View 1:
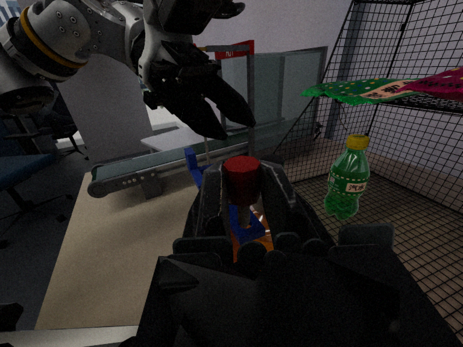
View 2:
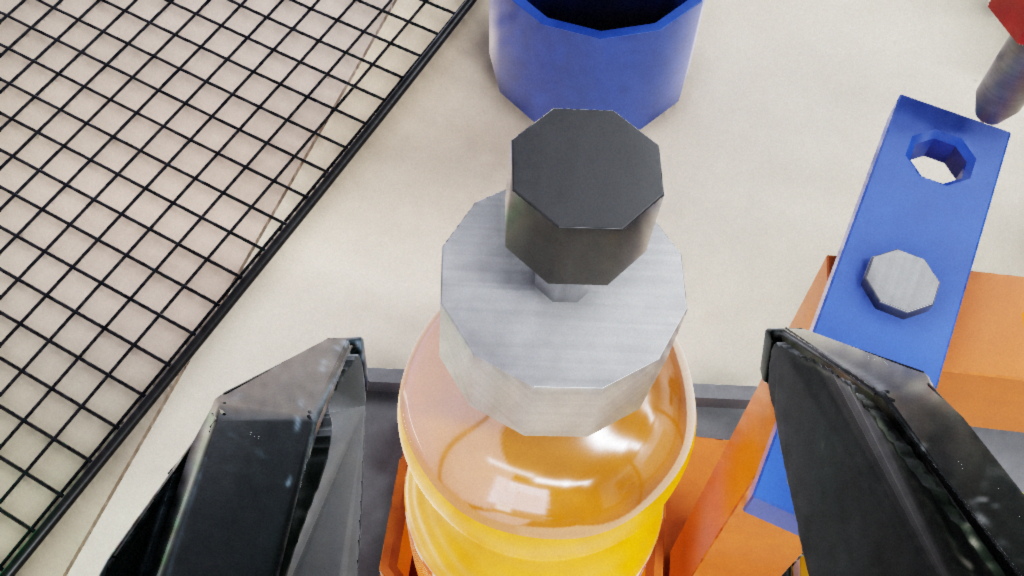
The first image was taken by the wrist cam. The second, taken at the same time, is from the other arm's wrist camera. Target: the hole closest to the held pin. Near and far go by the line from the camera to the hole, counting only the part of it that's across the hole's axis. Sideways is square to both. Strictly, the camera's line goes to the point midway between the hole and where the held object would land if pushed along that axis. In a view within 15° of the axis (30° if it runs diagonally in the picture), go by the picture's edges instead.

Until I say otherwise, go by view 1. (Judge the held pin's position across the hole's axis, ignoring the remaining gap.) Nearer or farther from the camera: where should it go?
farther
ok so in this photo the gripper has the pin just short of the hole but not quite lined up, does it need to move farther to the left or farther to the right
farther to the right
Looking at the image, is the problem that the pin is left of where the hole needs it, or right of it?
It's left of it.
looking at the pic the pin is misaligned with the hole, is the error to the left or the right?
to the left
